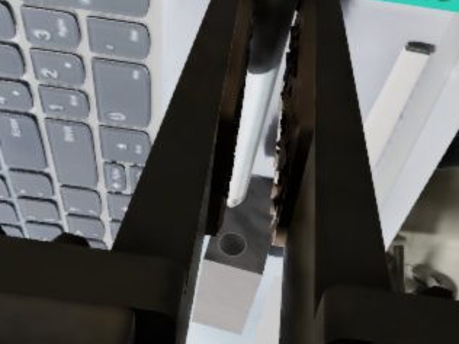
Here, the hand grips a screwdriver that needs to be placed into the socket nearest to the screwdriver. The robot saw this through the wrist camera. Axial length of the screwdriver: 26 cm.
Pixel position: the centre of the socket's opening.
(232, 244)
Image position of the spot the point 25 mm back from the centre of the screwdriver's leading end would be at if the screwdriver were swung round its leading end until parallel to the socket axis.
(241, 158)
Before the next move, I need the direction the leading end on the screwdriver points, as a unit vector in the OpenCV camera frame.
[-0.12, 0.39, 0.91]
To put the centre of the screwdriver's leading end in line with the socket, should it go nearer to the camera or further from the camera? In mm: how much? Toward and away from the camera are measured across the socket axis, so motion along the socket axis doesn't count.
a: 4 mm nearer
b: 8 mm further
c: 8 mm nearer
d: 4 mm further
c
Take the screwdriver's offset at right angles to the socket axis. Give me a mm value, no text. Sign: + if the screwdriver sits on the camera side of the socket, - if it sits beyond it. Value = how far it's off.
-8
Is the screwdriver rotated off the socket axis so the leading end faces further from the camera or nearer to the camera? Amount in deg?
Further, 11 degrees
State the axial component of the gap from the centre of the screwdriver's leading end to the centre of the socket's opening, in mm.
11 mm
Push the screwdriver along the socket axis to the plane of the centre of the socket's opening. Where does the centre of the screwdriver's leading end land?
(227, 222)
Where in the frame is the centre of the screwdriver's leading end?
(231, 204)
